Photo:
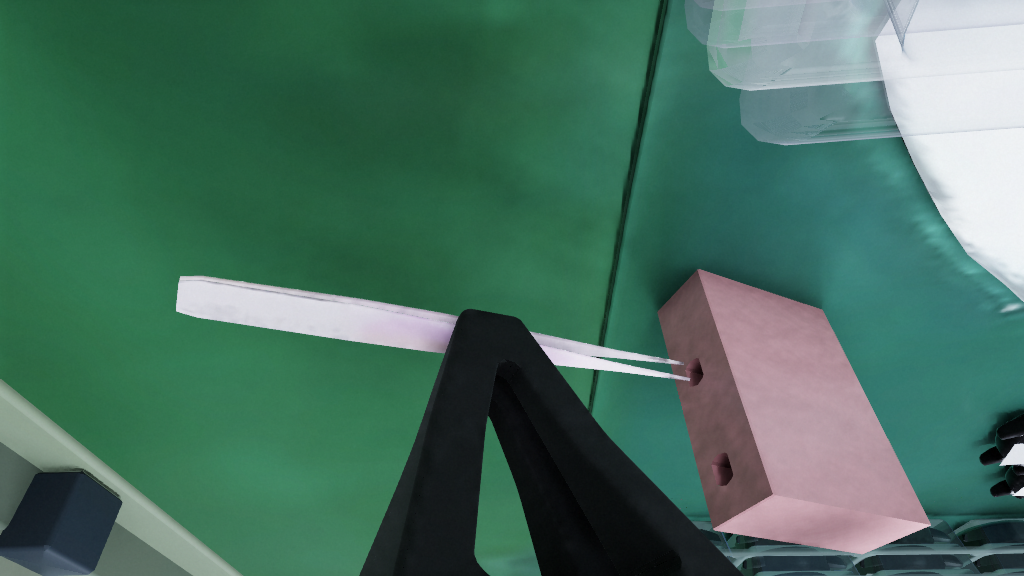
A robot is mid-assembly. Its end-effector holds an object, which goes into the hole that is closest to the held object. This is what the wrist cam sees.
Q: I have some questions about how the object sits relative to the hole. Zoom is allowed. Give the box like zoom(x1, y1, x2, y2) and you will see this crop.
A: zoom(600, 300, 720, 420)
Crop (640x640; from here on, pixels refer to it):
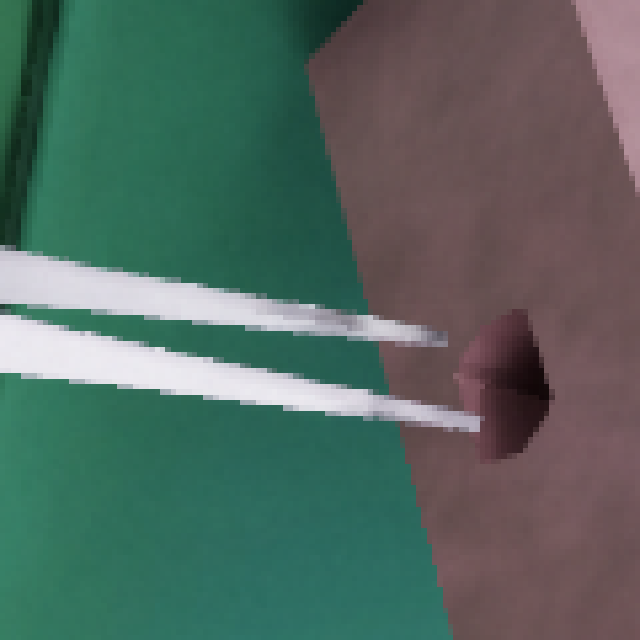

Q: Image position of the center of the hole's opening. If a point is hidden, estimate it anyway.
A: (503, 387)

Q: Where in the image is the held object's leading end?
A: (458, 379)

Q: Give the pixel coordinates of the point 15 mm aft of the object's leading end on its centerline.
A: (220, 343)

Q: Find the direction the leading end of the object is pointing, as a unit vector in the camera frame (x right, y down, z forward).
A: [0.89, 0.18, 0.41]

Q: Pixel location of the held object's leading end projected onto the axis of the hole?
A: (467, 377)

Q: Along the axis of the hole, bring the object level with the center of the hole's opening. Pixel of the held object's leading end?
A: (494, 389)

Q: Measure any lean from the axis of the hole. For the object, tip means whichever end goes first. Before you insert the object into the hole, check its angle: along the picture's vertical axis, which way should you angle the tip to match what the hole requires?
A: Down

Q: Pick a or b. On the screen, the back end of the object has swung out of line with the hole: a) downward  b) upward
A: a

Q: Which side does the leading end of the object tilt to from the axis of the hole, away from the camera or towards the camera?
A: away

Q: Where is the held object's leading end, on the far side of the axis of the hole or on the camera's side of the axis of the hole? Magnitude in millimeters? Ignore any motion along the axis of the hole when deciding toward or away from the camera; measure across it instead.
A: 0.6 mm to the far side

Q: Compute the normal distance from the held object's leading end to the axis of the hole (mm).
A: 0.7
